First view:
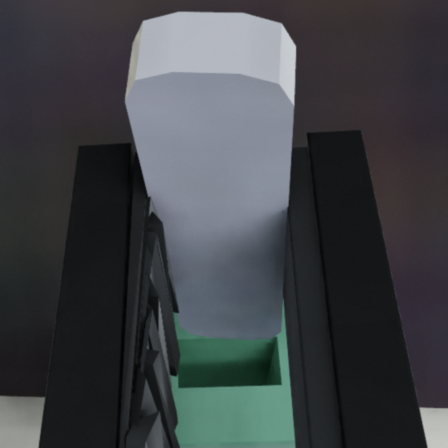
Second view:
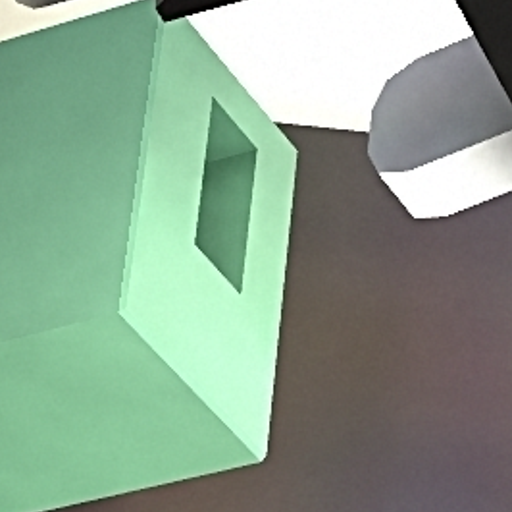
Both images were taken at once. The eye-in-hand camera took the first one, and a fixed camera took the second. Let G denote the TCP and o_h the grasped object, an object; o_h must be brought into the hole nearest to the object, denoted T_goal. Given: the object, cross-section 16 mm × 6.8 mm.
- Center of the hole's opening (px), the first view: (228, 361)
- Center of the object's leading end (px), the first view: (232, 319)
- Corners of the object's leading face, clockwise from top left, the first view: (194, 297), (273, 301), (271, 341), (190, 336)
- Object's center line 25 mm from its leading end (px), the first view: (227, 259)
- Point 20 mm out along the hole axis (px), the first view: (234, 316)
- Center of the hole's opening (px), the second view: (226, 195)
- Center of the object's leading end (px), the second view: (387, 153)
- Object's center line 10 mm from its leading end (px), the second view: (475, 118)
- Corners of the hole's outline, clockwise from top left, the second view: (212, 96), (257, 148), (241, 295), (194, 244)
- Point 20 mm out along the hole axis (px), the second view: (403, 147)
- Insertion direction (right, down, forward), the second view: [-0.89, 0.20, 0.42]
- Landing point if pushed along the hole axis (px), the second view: (229, 196)
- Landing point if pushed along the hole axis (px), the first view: (227, 359)

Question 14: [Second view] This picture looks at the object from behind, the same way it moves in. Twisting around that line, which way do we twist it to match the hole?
Counterclockwise.

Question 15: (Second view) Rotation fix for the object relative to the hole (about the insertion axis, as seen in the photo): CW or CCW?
CCW

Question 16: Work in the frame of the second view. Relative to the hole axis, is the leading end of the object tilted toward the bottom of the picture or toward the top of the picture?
Down

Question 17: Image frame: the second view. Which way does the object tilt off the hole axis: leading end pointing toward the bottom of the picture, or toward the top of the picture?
Down

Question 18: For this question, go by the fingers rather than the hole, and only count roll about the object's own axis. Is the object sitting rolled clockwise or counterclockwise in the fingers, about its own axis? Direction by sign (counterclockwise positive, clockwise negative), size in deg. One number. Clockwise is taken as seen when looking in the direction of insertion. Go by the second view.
-6
